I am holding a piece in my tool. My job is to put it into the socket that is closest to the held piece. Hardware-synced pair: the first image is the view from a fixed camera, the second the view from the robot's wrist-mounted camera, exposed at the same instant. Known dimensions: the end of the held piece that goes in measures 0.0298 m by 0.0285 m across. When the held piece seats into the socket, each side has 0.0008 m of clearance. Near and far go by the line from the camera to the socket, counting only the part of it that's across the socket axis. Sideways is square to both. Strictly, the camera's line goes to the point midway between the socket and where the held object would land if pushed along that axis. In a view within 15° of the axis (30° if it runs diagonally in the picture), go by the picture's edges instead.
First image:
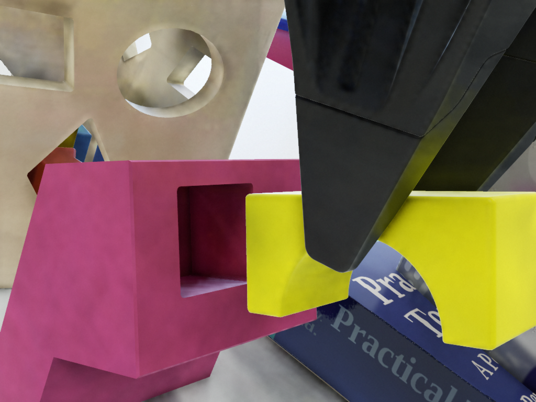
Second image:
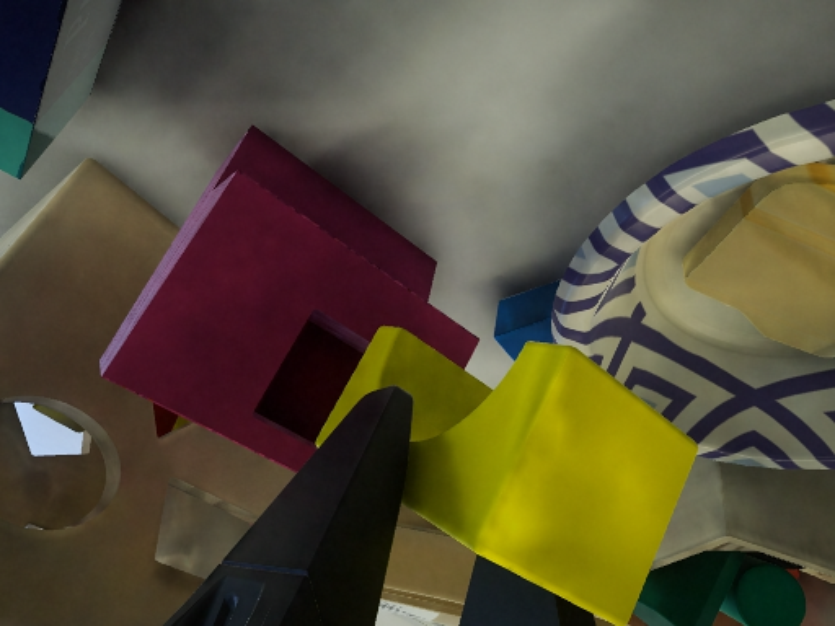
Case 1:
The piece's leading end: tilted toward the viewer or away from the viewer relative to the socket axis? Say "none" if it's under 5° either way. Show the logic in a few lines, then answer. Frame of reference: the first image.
If it were straight, the piece would be seen about 52° from end-on
It's seen about 52° from end-on
Its rear end leans 52 - 52 = 0°
=> none
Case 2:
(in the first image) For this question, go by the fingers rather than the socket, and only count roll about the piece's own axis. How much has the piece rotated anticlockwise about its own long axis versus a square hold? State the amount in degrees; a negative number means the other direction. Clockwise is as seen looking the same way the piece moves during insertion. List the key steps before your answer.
Across its leading end, its midline runs from [282, 191] to [283, 303]
Square in the fingers, that would run from [282, 191] to [283, 303]
So it's rolled about 0°
=> 0
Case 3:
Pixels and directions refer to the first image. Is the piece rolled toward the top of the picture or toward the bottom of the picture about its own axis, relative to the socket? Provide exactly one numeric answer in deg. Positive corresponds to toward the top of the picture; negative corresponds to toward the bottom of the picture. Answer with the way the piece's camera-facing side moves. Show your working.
Across its leading end, its midline runs from [282, 191] to [283, 303]
Matched to the socket, that would run from [281, 191] to [284, 303]
So it's rolled about 1° toward the top of the picture
=> 1
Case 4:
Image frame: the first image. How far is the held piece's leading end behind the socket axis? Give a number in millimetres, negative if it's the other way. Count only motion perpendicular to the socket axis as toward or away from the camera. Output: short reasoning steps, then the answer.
The first image: leading end at [283, 247], socket at [218, 237]
The second image: leading end at [400, 414], socket at [335, 390]
Let g be the gap along the axis, d the offset away from the first image's camera, and s the offset downward in the first image
s ≈ 1.7 mm
In the first image it looks 16.3 mm out along the axis: 0.73 g + 0.68 d = 16.3
In the second image it looks 14.9 mm out along the axis: 0.37 g - 0.89 d + 0.24 s = 14.9
Solving: g = 27.0 mm, d = -5.0 mm
=> -5.0
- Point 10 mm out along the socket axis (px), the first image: [245, 238]
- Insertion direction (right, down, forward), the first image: [-0.78, -0.01, 0.63]
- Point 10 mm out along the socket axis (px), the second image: [350, 396]
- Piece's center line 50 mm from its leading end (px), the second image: [554, 473]
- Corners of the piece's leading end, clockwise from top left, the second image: [379, 323], [477, 389], [420, 502], [310, 443]
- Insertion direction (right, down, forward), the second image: [-0.46, -0.03, 0.89]
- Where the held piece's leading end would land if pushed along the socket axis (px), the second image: [353, 396]
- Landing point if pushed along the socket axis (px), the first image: [206, 242]
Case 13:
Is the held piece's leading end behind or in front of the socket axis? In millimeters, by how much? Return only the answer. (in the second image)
Behind, 5.2 mm
